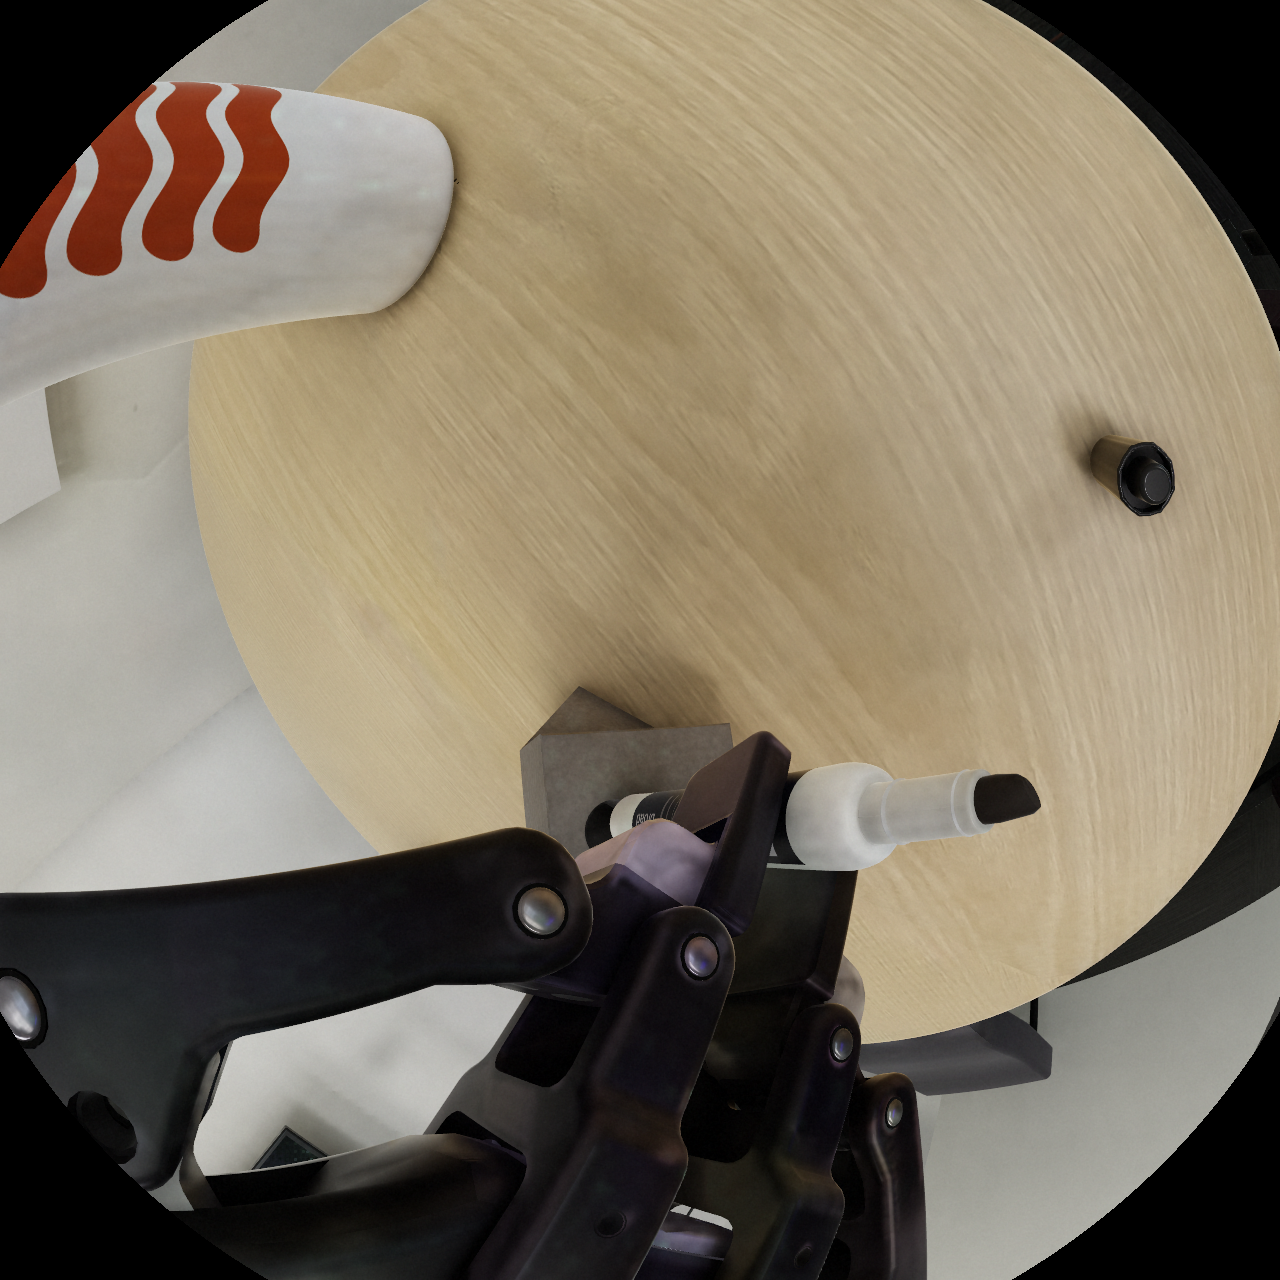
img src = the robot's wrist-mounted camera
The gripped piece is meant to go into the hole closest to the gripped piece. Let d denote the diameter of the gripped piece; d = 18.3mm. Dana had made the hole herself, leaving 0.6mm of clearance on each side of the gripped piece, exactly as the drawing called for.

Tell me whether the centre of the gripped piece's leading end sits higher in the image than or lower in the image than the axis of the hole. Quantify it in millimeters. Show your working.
Leading end at (638, 824), hole at (616, 831)
Gap along the axis ≈ 1.1 mm
Pushed straight in, it lands at (637, 824)
Its miss has a component of 8.4 px up in the image
Scale that way ≈ 3.3 px/mm
Offset = 8.4 / 3.3 = 2.5 mm
Answer: 2.5 mm higher

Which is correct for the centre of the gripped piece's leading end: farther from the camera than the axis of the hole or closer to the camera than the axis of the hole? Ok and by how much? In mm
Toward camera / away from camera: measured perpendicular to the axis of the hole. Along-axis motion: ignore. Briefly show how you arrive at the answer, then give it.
Leading end at (638, 824), hole at (616, 831)
Gap along the axis ≈ 1.1 mm
Pushed straight in, it lands at (637, 824)
Its miss has a component of 20.0 px farther from the camera
Scale that way ≈ 3.17 px/mm
Offset = 20.0 / 3.17 = 6.3 mm
Answer: 6.3 mm farther

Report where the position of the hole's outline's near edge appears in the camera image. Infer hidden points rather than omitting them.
(584, 829)

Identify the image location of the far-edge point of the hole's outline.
(647, 832)

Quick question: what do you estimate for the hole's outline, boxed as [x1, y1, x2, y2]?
[584, 799, 647, 863]

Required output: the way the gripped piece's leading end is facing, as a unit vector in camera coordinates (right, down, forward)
[-0.37, 0.32, 0.87]

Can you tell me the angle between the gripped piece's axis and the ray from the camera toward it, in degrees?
22

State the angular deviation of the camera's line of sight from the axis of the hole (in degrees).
19

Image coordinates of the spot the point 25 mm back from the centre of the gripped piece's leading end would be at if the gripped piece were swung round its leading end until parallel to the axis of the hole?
(674, 824)
